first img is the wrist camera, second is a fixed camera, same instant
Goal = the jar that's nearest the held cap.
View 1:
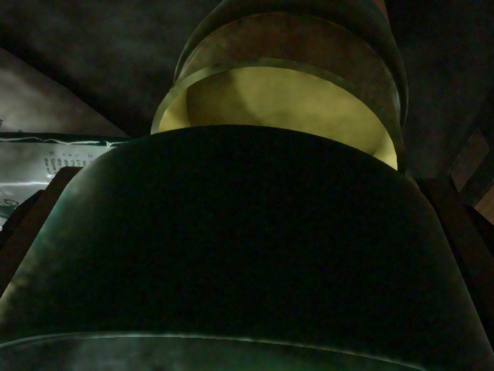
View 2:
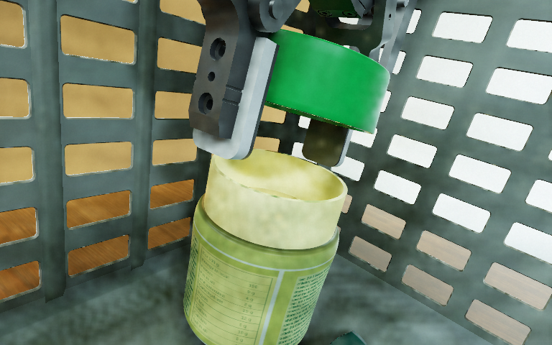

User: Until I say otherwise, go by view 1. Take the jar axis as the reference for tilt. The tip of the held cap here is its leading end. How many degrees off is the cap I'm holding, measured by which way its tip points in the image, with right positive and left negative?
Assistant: -8°
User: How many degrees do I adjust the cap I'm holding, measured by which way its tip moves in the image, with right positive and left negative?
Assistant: 8°
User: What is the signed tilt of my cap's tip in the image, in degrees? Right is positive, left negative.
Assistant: -8°
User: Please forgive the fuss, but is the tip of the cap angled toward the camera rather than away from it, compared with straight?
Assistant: No
